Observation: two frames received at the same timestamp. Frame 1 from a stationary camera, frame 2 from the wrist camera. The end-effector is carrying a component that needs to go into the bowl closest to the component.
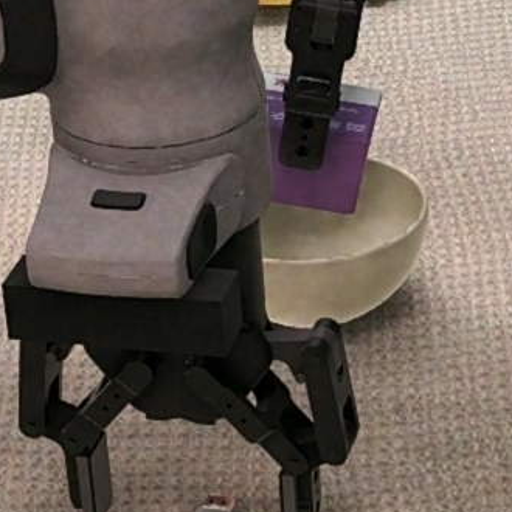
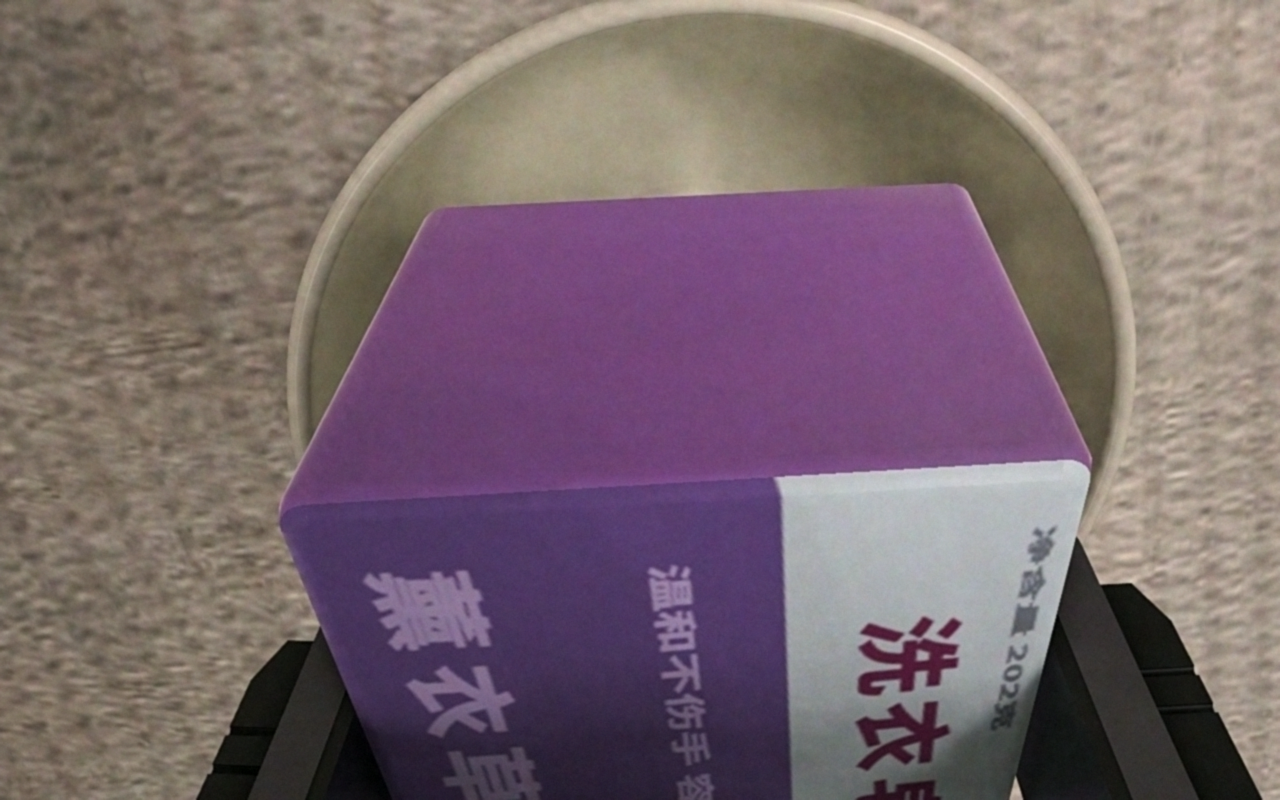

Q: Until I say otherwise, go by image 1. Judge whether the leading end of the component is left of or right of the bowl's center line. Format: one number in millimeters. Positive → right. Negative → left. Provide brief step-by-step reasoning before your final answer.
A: Leading end at (290, 180), bowl at (308, 204)
Gap along the axis ≈ 14.6 mm
Pushed straight in, it lands at (292, 205)
Its miss has a component of 16.3 px left
Scale that way ≈ 1.98 px/mm
Offset = 16.3 / 1.98 = 8.2 mm
Final answer: -8.2

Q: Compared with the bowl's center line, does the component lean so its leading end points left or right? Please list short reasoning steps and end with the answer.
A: Leading end at (290, 180)
10 mm back along its center line: (293, 162)
If it were straight, that would be at (289, 162)
The difference has a component of 4.3 px right
At about 2.0 px/mm, that's 4.3 / 2.0 = 2.2 mm
Its rear end leans asin(2.2 / 10) = 13° that way, so its leading end points left
Final answer: Left

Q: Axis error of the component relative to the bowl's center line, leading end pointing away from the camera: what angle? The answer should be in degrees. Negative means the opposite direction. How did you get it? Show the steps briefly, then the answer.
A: If it were straight, the component would be seen about 63° from end-on
It's seen about 64° from end-on
Its rear end leans 64 - 63 = 1° farther from the camera, so its leading end points closer to the camera
Final answer: -1

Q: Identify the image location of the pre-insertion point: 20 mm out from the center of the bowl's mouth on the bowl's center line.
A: (306, 169)

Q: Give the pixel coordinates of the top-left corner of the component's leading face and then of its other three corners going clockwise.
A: (225, 143), (363, 166), (358, 218), (215, 194)

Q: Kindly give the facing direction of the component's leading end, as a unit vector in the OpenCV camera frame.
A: [-0.16, 0.87, 0.46]

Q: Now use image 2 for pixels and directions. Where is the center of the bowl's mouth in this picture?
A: (711, 437)

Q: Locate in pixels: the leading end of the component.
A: (707, 434)

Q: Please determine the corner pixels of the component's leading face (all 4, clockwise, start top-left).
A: (422, 204), (968, 154), (914, 601), (519, 634)

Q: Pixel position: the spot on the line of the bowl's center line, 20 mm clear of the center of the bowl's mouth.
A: (721, 510)

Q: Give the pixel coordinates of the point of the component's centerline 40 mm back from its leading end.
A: (745, 692)

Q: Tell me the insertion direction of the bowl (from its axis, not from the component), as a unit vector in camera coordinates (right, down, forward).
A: [-0.01, -0.43, 0.90]

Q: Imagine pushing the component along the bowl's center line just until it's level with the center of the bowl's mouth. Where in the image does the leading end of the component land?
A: (700, 386)

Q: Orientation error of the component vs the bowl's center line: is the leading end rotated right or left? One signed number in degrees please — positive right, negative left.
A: 0

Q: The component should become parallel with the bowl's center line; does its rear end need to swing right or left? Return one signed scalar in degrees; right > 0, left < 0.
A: 0
